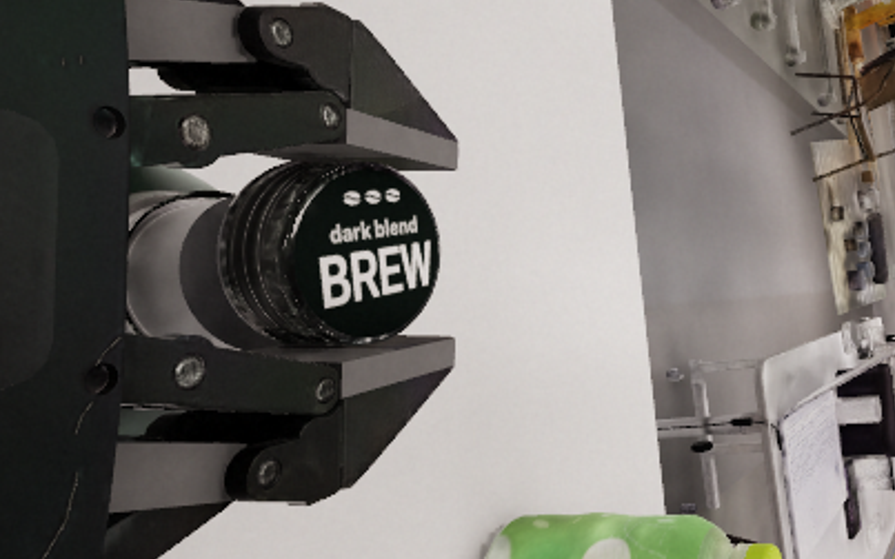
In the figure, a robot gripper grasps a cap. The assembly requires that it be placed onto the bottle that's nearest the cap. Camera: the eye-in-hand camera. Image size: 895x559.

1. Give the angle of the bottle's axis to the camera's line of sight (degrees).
37.6

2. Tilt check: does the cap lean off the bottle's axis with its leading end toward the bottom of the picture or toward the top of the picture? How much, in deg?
7.6 degrees up

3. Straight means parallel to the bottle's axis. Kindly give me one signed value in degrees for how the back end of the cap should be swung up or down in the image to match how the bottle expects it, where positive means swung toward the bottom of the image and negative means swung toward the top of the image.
-7.6°

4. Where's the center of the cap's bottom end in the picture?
(308, 252)

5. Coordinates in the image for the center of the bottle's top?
(267, 272)

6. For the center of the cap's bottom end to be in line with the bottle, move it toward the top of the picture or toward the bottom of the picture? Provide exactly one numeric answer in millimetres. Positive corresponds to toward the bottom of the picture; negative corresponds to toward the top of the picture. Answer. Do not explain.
2.5

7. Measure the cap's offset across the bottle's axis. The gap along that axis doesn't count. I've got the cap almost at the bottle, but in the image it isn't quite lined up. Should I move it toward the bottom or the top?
bottom

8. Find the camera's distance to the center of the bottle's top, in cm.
18.0 cm

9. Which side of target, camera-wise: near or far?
Far.

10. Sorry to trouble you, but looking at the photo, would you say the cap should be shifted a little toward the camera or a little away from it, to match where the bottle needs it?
toward

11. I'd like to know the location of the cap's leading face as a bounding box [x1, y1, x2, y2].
[211, 161, 384, 344]

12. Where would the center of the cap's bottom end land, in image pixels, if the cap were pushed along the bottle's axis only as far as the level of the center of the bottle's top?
(276, 258)

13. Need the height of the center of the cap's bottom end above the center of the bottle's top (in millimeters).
9.2

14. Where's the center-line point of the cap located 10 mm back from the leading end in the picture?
(345, 252)

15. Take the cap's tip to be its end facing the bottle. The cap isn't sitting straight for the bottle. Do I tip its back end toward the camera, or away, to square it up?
Away

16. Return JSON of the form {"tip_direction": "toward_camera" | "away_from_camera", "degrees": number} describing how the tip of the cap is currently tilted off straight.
{"tip_direction": "away_from_camera", "degrees": 2.2}
